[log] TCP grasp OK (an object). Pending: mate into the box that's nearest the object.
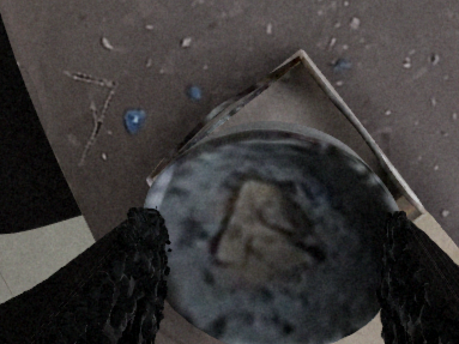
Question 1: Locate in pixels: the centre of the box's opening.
(287, 201)
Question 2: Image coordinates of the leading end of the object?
(272, 226)
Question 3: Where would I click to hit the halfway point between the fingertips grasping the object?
(272, 237)
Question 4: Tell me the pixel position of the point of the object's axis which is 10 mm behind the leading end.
(270, 249)
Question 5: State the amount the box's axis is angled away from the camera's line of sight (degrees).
23°
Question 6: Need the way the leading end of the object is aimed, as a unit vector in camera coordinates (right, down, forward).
[0.02, -0.20, 0.98]
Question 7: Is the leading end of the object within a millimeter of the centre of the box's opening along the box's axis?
no
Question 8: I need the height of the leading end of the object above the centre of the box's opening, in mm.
20 mm
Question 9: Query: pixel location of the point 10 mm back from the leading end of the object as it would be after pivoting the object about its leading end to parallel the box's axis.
(269, 248)
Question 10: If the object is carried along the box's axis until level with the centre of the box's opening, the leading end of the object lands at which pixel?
(276, 190)
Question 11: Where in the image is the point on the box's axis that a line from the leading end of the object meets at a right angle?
(285, 238)
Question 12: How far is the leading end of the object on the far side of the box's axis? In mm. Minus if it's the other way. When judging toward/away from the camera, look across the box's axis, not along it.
-3
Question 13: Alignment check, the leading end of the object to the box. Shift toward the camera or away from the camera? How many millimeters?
away, 3 mm
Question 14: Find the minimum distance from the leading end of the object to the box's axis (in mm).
4 mm
